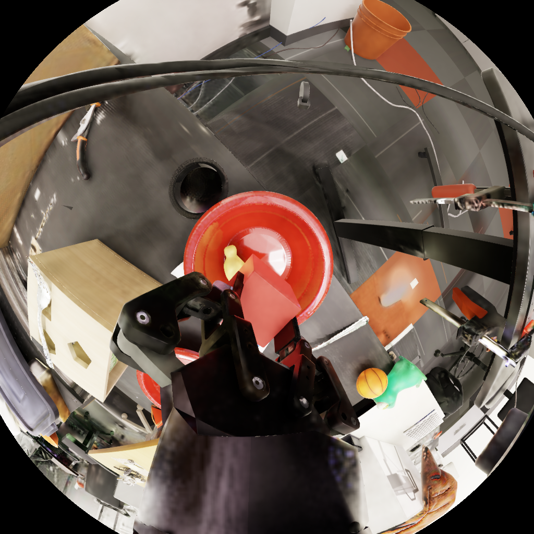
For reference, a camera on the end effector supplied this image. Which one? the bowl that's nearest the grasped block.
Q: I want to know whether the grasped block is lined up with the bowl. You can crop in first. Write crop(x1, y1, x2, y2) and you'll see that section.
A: crop(150, 180, 390, 420)
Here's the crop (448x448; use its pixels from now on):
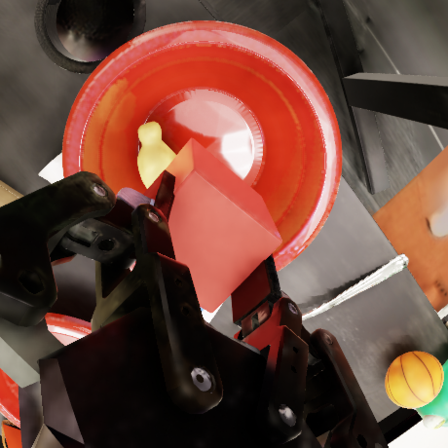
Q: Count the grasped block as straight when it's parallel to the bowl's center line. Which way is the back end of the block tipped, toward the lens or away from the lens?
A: Away from the lens
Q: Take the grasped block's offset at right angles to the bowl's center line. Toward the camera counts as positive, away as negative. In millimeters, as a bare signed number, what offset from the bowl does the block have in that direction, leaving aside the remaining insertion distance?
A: -5.0
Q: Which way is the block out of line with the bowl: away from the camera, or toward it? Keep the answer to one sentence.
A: It is out of line away from the camera.
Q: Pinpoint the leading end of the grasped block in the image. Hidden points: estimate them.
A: (198, 201)
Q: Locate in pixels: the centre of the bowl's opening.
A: (202, 172)
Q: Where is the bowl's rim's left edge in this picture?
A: (82, 182)
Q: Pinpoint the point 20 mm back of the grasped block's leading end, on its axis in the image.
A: (199, 219)
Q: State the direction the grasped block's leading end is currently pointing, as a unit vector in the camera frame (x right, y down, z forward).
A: [-0.07, -0.32, 0.95]
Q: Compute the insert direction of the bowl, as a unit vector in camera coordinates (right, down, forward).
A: [-0.07, -0.24, 0.97]
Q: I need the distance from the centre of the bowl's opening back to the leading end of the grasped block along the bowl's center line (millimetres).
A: 37.0
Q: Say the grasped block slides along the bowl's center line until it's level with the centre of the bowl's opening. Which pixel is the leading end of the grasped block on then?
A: (197, 180)
